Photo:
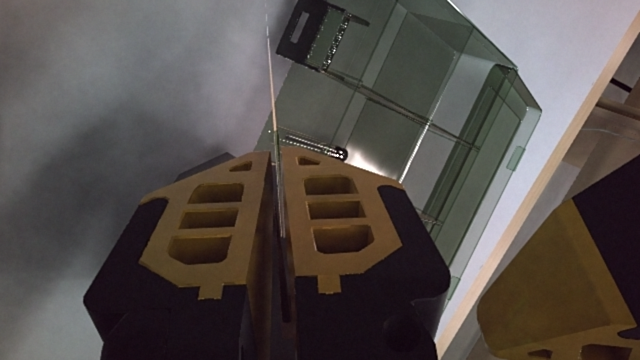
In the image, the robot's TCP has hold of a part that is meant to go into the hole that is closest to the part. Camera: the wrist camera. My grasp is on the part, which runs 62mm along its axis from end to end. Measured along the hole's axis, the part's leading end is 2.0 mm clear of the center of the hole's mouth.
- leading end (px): (279,181)
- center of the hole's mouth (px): (282,255)
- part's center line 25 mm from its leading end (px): (276,140)
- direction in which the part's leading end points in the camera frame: [-0.03, 0.46, 0.89]
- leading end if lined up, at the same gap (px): (282,253)
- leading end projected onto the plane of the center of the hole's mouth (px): (279,184)
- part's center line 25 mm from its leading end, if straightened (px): (277,140)
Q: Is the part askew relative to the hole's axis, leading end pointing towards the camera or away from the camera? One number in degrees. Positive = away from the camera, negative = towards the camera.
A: 0
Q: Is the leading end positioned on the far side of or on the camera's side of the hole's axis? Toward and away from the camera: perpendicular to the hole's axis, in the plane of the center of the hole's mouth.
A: far side
